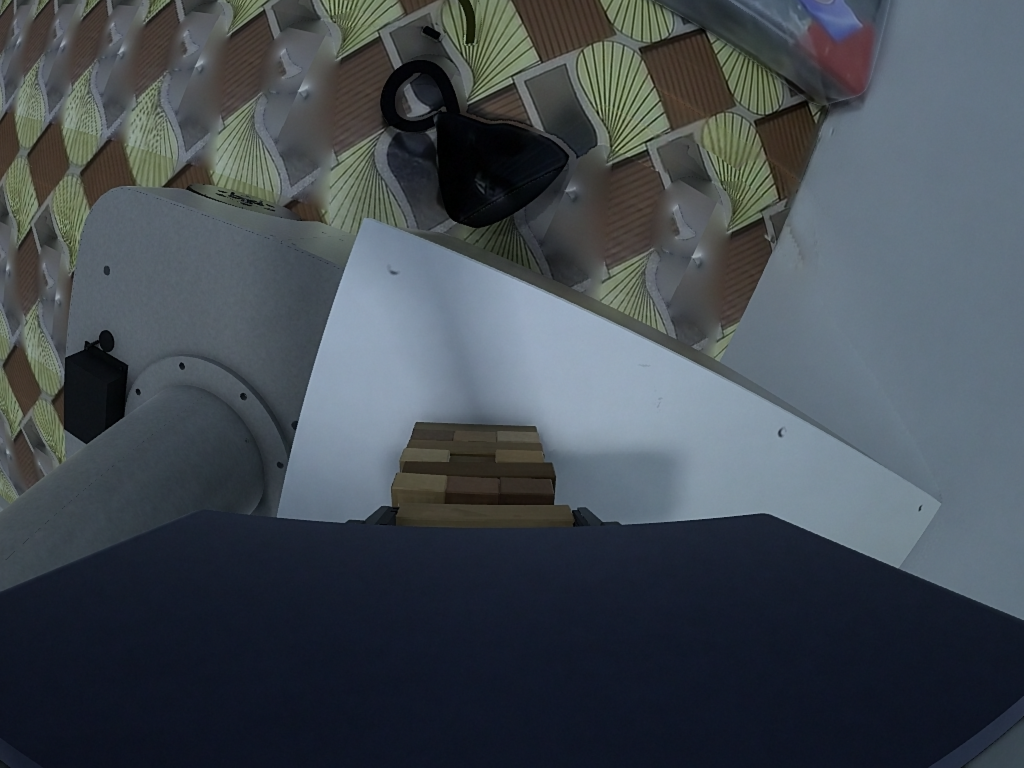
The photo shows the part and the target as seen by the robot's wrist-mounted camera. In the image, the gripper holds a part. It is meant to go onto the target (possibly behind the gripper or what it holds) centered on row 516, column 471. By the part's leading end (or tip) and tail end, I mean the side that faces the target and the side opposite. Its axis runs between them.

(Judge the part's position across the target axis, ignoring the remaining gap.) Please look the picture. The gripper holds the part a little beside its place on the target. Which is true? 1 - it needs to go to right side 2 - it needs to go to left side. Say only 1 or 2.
2

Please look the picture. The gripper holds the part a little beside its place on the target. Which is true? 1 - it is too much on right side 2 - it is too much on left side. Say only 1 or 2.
1

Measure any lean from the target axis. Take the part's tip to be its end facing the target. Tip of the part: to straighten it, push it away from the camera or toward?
Toward
